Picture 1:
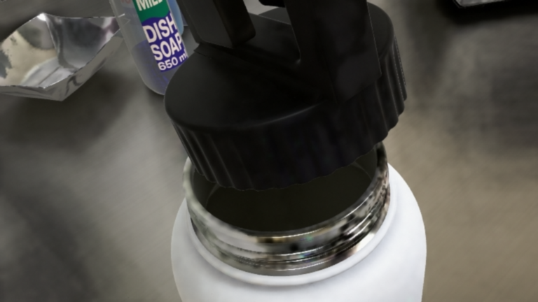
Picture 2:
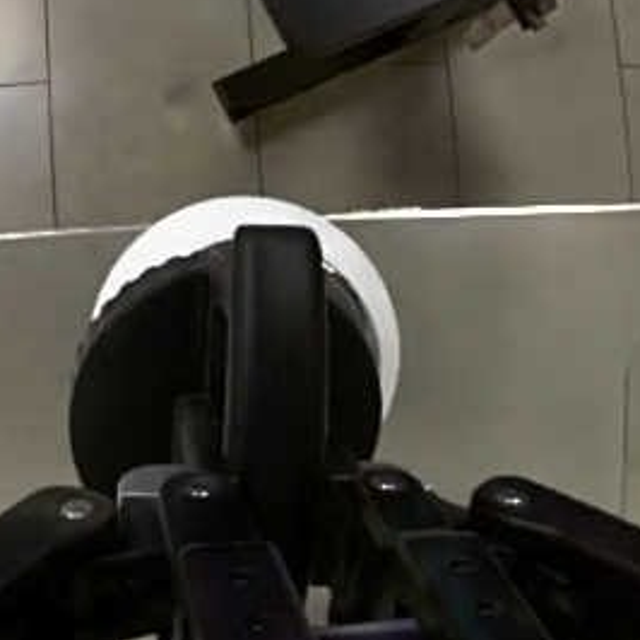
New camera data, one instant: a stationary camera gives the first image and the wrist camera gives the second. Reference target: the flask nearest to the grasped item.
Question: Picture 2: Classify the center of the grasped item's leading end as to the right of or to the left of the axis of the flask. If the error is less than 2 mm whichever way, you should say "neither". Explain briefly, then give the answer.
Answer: Leading end at (216, 395), flask at (256, 370)
Gap along the axis ≈ 8.2 mm
Pushed straight on, it lands at (214, 390)
Its miss has a component of 41.3 px to the left
Scale that way ≈ 4.09 px/mm
Offset = 41.3 / 4.09 = 10.1 mm
Answer: left

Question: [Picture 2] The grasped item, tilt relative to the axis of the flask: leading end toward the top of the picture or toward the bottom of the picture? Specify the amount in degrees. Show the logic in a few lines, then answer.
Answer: Leading end at (216, 395)
50 mm back along its center line: (261, 477)
If it were straight, that would be at (227, 435)
The difference has a component of 43.4 px toward the bottom of the picture
At about 5.44 px/mm, that's 43.4 / 5.44 = 8.0 mm
Its back end leans asin(8.0 / 50) = 9° that way, so its leading end points toward the top of the picture
Answer: up, 9°

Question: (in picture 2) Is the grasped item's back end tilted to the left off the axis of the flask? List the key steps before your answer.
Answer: Leading end at (216, 395)
50 mm back along its center line: (261, 477)
If it were straight, that would be at (227, 435)
The difference has a component of 35.6 px to the right
At about 5.53 px/mm, that's 35.6 / 5.53 = 6.4 mm
Its back end leans asin(6.4 / 50) = 7° that way, so its leading end points to the left
Answer: no

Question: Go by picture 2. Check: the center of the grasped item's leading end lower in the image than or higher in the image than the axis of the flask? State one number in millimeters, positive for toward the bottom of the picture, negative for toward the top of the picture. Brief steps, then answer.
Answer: Leading end at (216, 395), flask at (256, 370)
Gap along the axis ≈ 8.2 mm
Pushed straight on, it lands at (214, 390)
Its miss has a component of 20.1 px toward the bottom of the picture
Scale that way ≈ 4.09 px/mm
Offset = 20.1 / 4.09 = 4.9 mm
Answer: 4.9
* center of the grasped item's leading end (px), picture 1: (294, 114)
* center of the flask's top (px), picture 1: (281, 157)
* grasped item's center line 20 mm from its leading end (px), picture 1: (272, 59)
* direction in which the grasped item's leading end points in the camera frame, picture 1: [0.34, 0.74, 0.58]
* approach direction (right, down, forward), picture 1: [0.14, 0.74, 0.65]
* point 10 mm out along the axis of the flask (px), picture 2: (259, 375)
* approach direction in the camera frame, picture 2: [0.05, -0.05, 1.00]
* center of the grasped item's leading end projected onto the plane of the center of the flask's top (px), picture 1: (296, 134)

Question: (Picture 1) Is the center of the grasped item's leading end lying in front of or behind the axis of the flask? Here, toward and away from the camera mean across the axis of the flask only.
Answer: behind

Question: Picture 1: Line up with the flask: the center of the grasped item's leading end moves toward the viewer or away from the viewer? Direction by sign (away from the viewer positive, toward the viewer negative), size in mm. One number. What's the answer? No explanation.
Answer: -9.6

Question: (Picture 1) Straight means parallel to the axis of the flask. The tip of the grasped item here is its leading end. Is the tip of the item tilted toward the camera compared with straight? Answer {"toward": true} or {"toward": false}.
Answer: {"toward": true}

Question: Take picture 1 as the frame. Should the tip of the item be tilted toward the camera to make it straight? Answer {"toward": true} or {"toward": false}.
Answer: {"toward": false}
